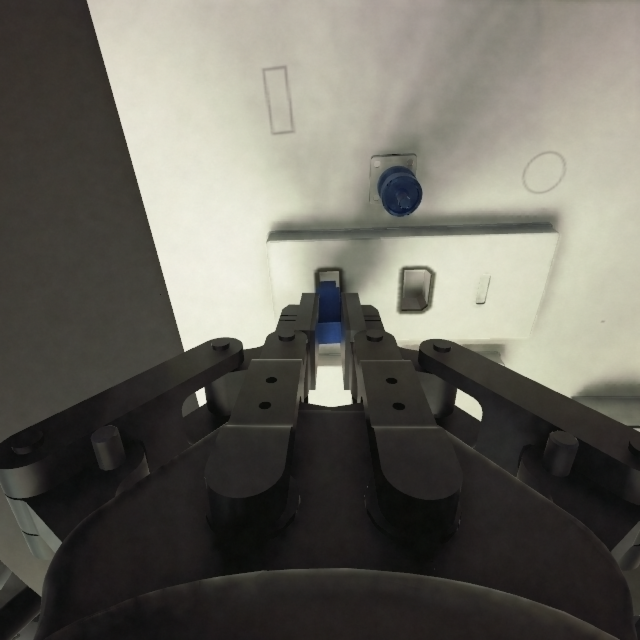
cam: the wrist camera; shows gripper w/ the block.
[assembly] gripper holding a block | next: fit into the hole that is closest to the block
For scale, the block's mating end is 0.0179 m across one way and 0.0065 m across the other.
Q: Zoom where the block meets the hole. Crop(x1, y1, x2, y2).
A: crop(270, 230, 390, 350)
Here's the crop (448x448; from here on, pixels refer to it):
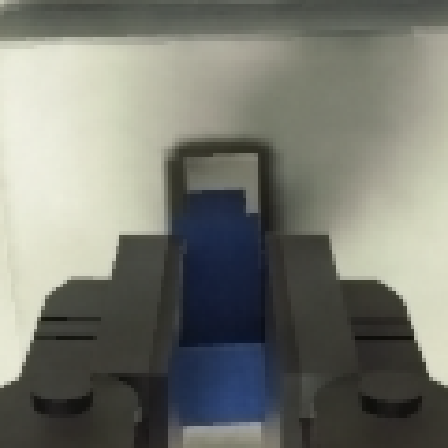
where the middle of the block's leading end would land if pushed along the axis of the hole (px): [223, 245]
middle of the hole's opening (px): [224, 233]
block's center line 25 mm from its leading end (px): [222, 379]
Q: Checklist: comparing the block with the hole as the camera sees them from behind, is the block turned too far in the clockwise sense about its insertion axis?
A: No
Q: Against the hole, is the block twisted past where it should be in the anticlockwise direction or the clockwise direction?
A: anticlockwise
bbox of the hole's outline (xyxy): [184, 156, 261, 306]
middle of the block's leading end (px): [223, 259]
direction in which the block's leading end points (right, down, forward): [0.03, -0.53, 0.85]
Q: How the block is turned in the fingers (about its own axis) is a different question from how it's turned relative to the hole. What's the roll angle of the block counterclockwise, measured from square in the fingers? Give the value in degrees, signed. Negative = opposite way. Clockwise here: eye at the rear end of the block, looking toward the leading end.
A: 5
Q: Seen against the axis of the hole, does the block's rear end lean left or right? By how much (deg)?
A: 0°
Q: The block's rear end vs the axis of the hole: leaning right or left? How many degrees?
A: 0°
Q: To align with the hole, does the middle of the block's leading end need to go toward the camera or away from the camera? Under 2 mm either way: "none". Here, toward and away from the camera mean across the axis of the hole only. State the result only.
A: none
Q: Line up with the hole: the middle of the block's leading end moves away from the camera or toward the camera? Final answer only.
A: toward
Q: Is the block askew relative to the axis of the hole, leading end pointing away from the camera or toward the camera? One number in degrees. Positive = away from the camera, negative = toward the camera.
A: 1
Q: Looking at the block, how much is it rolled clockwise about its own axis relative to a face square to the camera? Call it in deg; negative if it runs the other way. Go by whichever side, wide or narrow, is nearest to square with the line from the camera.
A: -5
